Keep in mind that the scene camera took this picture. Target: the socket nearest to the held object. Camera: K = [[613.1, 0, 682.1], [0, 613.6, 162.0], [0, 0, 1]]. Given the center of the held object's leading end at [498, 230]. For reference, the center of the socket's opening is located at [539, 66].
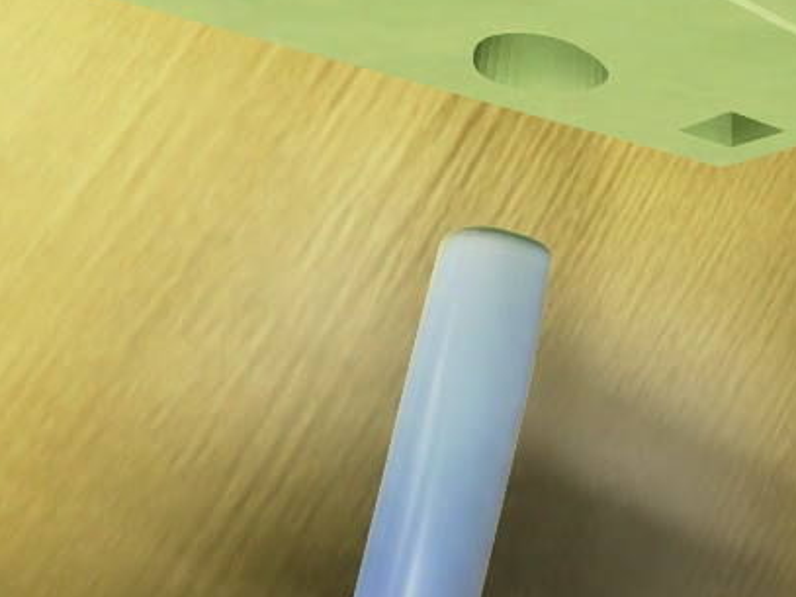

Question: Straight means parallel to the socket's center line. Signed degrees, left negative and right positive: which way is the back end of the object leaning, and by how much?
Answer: -5°
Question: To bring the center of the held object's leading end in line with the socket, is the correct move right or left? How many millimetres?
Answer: right, 3 mm
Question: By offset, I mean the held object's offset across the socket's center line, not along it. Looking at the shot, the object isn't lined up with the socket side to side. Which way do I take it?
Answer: Right
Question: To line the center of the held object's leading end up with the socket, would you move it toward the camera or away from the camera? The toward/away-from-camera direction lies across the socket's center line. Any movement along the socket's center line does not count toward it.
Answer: toward
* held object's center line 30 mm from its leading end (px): [447, 480]
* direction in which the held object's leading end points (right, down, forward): [0.12, -0.95, 0.28]
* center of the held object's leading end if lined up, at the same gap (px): [522, 218]
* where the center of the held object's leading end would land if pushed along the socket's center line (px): [514, 93]
